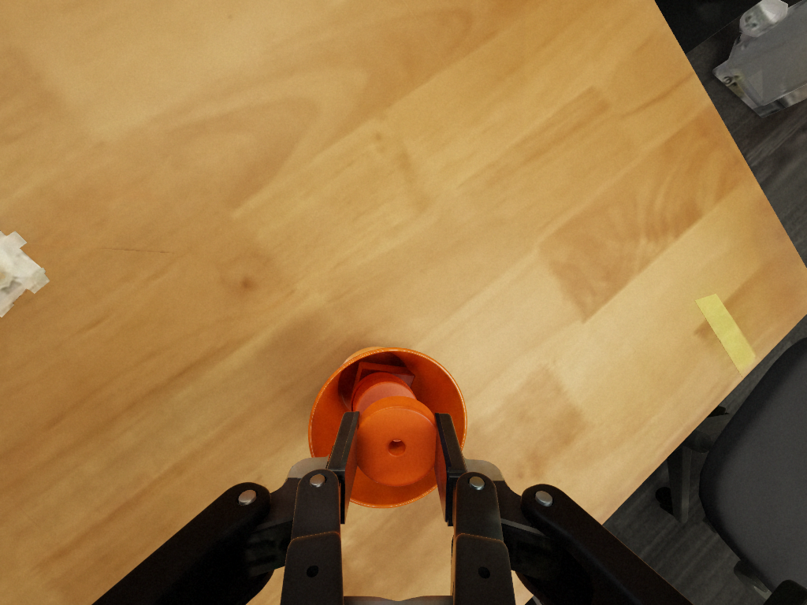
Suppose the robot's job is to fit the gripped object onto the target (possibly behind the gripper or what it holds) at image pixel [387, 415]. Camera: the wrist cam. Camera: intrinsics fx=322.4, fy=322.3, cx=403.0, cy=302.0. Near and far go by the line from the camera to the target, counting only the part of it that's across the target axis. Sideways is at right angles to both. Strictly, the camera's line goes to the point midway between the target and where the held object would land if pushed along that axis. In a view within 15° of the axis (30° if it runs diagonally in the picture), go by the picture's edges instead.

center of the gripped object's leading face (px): (397, 433)
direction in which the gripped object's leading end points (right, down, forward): [-0.02, -0.18, 0.98]
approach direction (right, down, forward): [-0.19, 0.00, 0.98]
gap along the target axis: 34.4 mm
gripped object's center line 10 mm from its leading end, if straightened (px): (401, 443)
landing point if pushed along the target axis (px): (386, 408)

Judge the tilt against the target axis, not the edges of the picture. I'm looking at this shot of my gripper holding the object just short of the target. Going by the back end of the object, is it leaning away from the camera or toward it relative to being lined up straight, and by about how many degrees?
Away from the camera, 6°

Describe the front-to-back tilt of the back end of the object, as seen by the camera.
Leaning away from the camera

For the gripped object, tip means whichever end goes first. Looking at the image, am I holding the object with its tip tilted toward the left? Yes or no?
No

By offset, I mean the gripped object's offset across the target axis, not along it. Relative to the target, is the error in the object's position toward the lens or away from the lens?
Toward the lens

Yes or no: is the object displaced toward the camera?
Yes
